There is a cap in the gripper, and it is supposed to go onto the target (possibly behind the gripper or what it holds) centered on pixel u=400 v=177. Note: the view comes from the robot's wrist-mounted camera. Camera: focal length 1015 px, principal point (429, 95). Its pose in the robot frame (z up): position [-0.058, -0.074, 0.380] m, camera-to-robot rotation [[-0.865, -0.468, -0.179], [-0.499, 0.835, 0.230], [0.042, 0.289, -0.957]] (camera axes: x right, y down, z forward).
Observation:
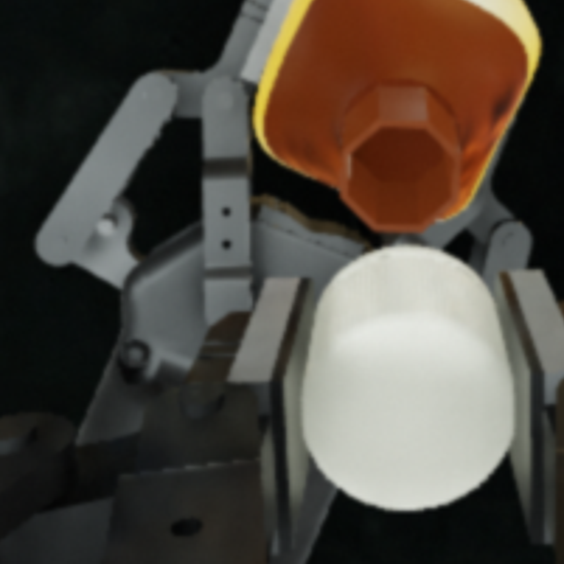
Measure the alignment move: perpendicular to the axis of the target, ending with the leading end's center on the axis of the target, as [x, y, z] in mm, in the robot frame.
[7.2, -11.8, 0.0]
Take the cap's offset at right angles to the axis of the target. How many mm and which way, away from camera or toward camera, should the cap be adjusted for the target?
13.8 mm toward the camera.
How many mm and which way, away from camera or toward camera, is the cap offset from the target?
13.8 mm away from the camera.
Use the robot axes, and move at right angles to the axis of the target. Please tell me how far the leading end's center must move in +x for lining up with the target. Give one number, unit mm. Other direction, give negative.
+7.2
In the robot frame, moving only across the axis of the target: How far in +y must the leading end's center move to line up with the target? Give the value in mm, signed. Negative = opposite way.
-11.8
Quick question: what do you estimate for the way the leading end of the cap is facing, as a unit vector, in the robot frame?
[-0.05, 0.07, -1.00]
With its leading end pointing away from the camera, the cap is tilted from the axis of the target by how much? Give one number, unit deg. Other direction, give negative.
+5
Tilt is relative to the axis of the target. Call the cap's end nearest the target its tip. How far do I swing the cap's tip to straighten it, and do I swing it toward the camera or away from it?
5°, toward the camera
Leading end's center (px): (406, 333)
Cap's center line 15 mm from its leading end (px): (408, 379)
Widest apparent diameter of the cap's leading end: 186 px
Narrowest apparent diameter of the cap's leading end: 172 px
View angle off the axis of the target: 21°
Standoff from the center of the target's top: 31.6 mm
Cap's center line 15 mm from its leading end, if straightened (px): (408, 387)
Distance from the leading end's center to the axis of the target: 13.8 mm
